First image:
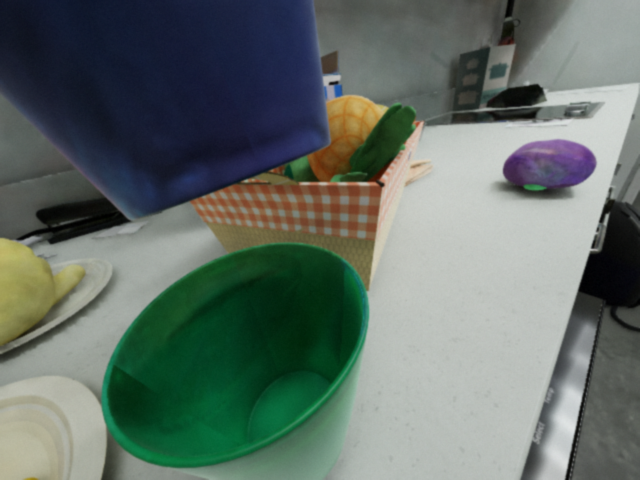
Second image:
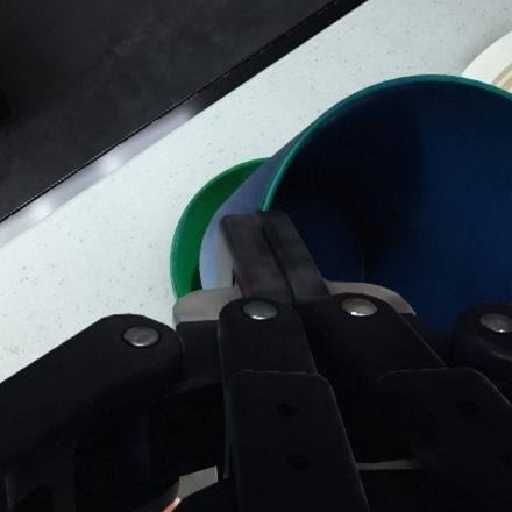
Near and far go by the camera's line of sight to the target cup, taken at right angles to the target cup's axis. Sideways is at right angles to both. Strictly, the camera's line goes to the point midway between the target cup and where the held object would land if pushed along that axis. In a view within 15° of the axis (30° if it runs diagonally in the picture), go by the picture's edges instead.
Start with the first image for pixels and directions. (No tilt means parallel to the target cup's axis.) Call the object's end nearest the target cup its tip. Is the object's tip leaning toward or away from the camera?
It's leaning toward the camera.
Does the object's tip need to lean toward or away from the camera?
It needs to lean away from the camera.
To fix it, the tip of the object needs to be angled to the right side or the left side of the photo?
It needs to be angled to the left side.
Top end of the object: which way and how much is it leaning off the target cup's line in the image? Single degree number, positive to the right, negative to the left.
-7°
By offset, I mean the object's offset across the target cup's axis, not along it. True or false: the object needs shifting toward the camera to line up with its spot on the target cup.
True
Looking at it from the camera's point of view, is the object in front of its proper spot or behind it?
behind
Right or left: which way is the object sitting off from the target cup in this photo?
right
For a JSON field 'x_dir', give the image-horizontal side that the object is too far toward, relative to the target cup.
right
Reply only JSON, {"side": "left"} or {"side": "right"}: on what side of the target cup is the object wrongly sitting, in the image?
{"side": "right"}
